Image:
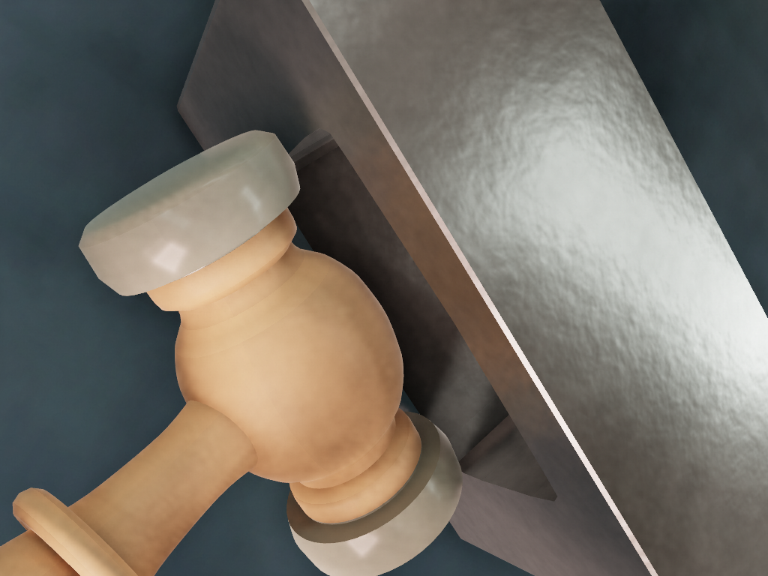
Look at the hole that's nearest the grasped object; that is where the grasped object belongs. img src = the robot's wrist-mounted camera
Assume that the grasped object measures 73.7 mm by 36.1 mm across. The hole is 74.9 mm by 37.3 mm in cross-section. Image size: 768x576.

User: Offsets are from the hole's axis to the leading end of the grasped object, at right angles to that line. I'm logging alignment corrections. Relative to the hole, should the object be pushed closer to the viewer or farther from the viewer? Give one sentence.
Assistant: It should be pushed closer to the viewer.
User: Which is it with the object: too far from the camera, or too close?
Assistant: Too far from the camera, 2.9 mm.
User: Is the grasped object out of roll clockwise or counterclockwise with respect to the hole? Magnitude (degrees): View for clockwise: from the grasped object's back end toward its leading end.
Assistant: 14° clockwise
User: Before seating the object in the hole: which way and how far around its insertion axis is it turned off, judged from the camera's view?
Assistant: clockwise 14°
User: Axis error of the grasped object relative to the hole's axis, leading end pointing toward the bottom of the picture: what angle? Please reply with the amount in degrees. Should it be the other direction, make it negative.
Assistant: -8
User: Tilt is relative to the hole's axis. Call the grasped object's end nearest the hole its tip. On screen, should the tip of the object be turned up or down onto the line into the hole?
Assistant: down
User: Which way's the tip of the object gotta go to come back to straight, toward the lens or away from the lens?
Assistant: Toward
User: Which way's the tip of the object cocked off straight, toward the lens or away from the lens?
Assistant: Away
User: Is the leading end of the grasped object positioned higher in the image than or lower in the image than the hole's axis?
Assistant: Higher
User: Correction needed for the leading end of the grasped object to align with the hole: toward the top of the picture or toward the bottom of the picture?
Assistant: Down
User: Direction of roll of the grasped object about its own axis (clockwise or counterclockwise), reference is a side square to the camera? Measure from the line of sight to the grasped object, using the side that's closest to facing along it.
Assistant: Clockwise
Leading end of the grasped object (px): (355, 299)
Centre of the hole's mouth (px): (403, 328)
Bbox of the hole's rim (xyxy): [264, 116, 569, 509]
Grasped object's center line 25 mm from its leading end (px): (264, 390)
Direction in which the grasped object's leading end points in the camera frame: [0.58, -0.58, 0.57]
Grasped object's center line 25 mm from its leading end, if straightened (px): (244, 380)
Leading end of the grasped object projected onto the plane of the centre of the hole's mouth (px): (367, 290)
